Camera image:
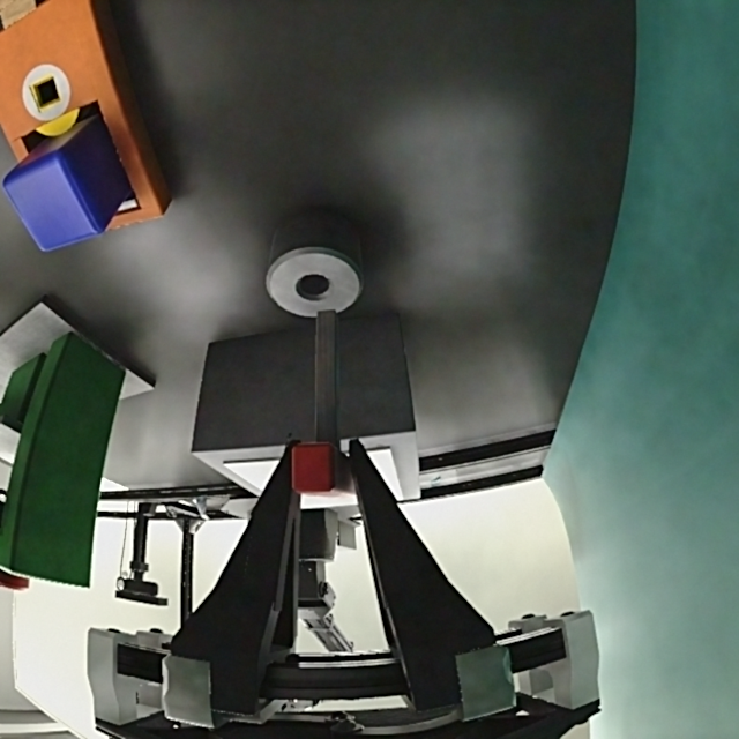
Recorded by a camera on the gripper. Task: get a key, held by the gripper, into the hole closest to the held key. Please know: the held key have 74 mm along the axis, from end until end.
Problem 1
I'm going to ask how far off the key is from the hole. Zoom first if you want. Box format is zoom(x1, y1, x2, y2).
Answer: zoom(240, 220, 410, 390)
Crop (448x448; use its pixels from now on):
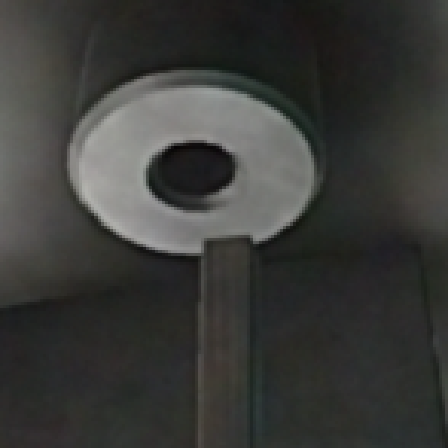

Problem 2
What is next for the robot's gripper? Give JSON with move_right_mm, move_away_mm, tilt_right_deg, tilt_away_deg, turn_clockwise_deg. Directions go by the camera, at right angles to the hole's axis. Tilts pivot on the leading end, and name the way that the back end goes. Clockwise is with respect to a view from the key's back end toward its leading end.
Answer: {"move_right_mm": -6.0, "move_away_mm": 0.2, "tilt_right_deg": 0, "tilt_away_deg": -11, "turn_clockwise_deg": 0}
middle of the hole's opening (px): (196, 177)
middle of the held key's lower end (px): (231, 246)
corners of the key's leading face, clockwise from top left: (201, 237), (250, 231), (261, 255), (213, 260)
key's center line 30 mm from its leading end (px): (231, 423)
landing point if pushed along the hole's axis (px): (231, 176)
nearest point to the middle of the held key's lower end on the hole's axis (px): (194, 246)
